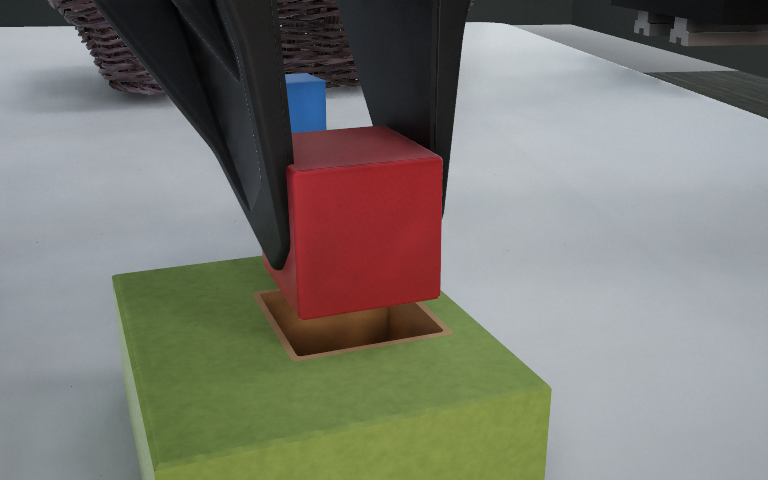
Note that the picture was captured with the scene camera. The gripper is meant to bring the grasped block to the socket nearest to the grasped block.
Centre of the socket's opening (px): x=347, y=311
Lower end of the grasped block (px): x=347, y=282
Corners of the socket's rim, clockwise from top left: x=258, y=293, x=387, y=275, x=445, y=331, x=297, y=357
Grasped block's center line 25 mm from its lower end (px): x=345, y=163
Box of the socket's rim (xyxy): [258, 275, 445, 357]
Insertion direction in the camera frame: [0.00, 0.94, 0.34]
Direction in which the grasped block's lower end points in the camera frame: [0.00, 0.94, 0.34]
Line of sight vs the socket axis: 65°
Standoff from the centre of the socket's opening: 6.4 mm
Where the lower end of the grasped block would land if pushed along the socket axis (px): x=348, y=310
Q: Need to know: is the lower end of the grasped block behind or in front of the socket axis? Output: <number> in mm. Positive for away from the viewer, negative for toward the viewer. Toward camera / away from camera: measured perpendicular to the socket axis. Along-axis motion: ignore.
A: +0.6
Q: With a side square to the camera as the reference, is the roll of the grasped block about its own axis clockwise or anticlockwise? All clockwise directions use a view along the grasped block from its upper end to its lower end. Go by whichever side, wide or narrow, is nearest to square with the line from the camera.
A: Anticlockwise
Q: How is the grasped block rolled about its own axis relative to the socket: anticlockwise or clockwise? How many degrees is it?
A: 0°
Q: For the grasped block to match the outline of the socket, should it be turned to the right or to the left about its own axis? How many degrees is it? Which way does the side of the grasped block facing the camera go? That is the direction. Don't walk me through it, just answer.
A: 0°
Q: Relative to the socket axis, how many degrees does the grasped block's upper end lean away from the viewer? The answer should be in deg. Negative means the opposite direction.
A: 0
